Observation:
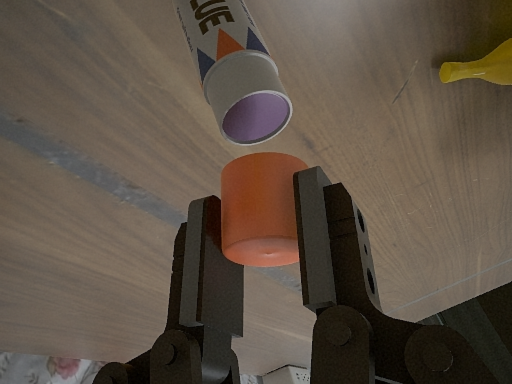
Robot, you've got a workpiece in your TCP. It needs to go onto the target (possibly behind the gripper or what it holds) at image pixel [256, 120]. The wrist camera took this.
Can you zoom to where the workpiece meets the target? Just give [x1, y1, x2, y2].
[130, 10, 430, 310]
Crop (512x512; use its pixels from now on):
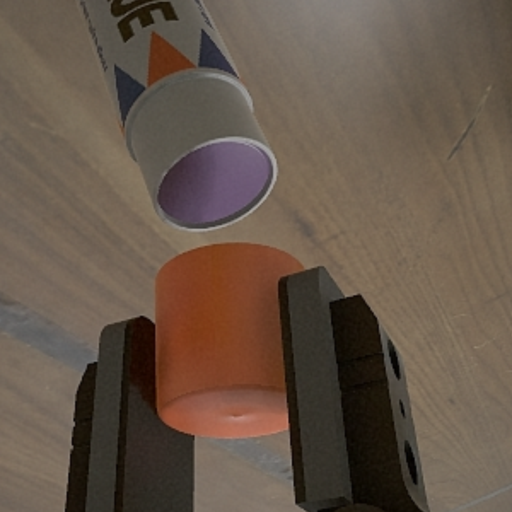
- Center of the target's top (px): [216, 187]
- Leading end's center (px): [230, 282]
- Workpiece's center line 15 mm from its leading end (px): [234, 360]
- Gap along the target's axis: 19.8 mm
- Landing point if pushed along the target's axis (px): [198, 203]
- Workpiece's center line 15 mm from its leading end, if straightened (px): [258, 352]

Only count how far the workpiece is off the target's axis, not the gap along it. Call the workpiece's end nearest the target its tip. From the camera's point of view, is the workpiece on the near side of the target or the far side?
The far side.

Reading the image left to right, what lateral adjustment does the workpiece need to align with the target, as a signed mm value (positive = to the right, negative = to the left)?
+4.2 mm

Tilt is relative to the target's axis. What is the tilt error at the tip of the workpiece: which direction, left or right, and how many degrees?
Right, 16°

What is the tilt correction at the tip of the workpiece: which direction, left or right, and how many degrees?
Left, 16°
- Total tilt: 17 deg
